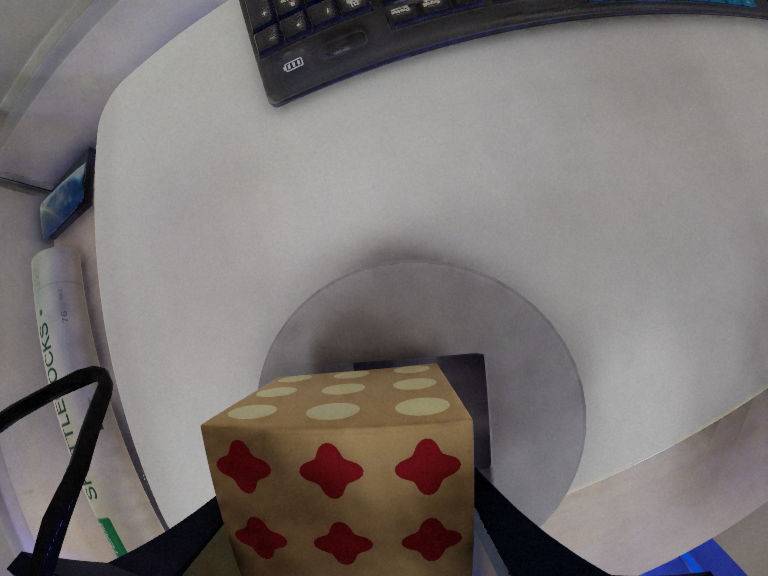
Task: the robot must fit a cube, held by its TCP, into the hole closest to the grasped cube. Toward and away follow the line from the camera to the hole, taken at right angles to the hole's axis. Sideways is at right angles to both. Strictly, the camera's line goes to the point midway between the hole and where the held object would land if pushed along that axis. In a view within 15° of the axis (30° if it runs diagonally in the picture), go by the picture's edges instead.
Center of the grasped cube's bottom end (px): (364, 444)
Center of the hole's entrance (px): (409, 439)
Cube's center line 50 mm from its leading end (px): (347, 525)
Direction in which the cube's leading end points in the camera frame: [0.03, 0.03, 1.00]
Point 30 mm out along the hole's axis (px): (390, 473)
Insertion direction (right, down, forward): [0.24, 0.06, 0.97]
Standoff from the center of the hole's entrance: 0.65 cm
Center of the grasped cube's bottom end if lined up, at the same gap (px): (405, 445)
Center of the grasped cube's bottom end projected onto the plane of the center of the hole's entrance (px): (369, 439)
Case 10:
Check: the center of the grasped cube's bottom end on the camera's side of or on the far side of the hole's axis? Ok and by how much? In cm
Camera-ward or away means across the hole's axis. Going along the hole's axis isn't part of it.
Far side, 0.89 cm
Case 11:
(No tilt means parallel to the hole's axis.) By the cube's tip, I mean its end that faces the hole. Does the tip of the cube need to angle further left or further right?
Further right
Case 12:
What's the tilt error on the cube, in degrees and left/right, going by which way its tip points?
11.5° left
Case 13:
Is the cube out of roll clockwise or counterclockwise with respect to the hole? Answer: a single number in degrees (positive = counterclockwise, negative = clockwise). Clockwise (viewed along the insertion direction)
-0.9
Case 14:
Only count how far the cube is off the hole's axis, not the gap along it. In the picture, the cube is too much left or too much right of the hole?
Too much left
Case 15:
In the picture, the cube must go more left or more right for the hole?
More right
